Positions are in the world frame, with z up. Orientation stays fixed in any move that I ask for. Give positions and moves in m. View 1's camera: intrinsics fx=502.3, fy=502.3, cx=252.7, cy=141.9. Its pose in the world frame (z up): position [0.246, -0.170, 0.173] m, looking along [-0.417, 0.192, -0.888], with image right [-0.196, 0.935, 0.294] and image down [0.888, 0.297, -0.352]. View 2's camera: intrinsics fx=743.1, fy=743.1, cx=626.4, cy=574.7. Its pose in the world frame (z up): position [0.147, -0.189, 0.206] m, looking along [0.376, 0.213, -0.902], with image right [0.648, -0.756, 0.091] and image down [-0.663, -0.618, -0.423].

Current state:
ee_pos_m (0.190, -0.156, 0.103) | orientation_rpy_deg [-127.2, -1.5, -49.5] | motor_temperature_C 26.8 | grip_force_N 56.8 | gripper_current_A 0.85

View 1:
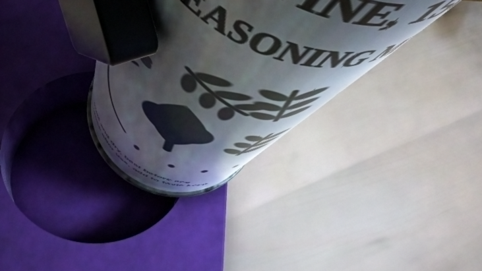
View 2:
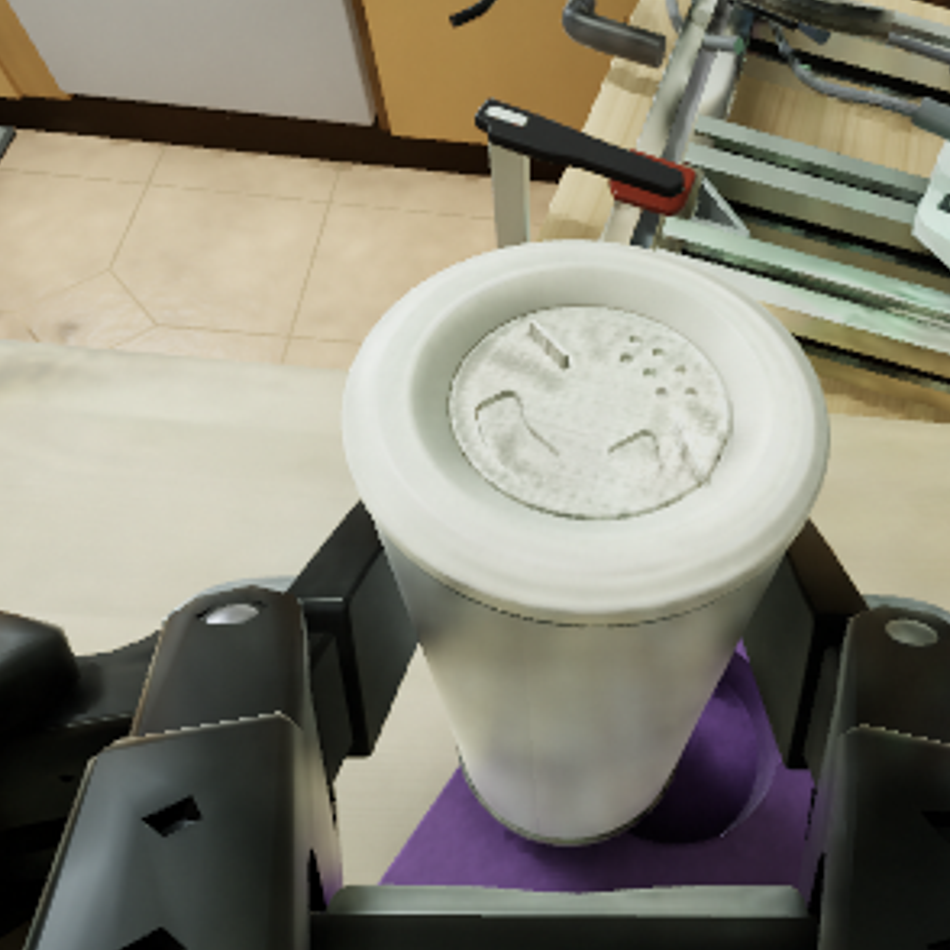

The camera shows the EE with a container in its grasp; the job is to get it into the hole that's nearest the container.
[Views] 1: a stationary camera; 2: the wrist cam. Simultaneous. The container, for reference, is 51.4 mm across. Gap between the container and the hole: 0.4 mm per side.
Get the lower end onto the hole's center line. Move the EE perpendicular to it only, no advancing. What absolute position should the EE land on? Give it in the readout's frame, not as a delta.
(0.207, -0.173, 0.103)
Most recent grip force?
56.8 N
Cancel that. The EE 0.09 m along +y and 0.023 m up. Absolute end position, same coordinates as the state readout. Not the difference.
(0.190, -0.066, 0.126)
